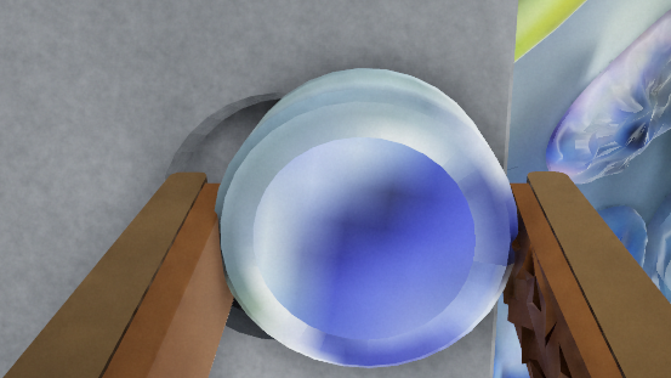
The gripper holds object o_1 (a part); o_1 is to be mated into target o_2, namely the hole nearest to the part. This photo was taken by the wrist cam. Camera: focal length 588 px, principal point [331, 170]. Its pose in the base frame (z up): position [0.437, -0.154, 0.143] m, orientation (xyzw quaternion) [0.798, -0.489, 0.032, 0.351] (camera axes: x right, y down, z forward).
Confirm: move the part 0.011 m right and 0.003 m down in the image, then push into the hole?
Not yet. That move goes the wrong way. Tilt the part's rear end 17 degrees up in the image, pivoting on its leading end. Move the part 0.011 m left and 0.003 m down in the image. Then push it straight in.
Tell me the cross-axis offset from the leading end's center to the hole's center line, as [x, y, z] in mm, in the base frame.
[-8.7, 7.1, -3.4]
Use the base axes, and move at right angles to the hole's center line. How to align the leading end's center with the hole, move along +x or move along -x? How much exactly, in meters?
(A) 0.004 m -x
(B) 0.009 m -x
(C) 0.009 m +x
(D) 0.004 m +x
B
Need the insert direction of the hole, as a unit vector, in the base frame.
[-0.23, -0.63, -0.74]
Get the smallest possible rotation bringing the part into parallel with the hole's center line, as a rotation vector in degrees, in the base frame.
[-9, 12, -8]
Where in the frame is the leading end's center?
[364, 195]
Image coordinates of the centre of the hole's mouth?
[280, 217]
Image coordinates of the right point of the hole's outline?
[405, 218]
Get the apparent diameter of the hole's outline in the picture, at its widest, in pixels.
249 px
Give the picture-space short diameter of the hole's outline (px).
243 px
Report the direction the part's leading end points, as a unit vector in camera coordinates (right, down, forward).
[0.07, -0.32, 0.94]
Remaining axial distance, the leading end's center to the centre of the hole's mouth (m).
Hard to tell when looking along the axis: roughly 0.000 to 0.007 m. A side view would help.
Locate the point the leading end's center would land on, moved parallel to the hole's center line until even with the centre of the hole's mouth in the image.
[365, 192]
